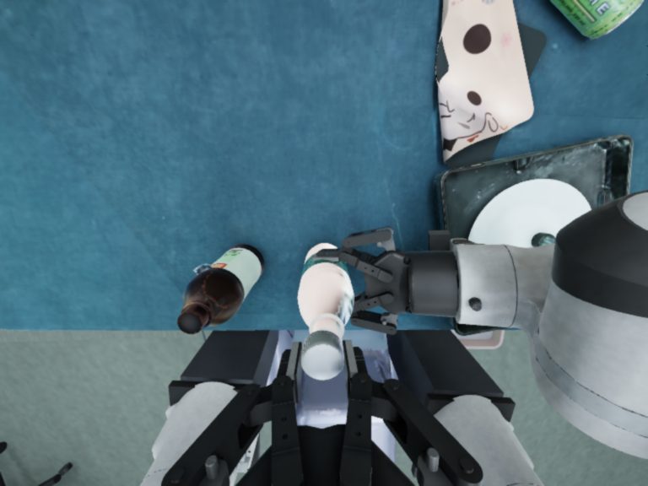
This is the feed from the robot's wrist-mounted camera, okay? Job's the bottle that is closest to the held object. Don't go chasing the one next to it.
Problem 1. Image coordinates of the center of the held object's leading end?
[322, 347]
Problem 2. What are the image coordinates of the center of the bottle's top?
[327, 340]
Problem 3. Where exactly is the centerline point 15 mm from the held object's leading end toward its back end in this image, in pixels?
[322, 360]
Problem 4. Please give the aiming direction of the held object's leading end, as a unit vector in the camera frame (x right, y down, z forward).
[-0.01, -0.23, 0.97]
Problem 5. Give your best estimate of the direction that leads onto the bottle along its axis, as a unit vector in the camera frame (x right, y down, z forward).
[-0.01, -0.24, 0.97]
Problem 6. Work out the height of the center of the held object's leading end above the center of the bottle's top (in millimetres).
10.6 mm
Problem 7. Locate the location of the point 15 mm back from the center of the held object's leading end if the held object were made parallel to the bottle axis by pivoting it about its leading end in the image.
[322, 360]
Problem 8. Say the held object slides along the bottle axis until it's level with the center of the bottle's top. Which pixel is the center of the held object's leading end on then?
[322, 339]
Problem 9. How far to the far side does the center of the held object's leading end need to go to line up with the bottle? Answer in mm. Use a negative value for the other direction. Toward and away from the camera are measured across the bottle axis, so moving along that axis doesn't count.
0.4
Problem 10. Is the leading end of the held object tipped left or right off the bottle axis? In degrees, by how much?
0°
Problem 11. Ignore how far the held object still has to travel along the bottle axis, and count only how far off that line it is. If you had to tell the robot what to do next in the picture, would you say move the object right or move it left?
I'd say move it right.
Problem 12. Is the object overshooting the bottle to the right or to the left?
left
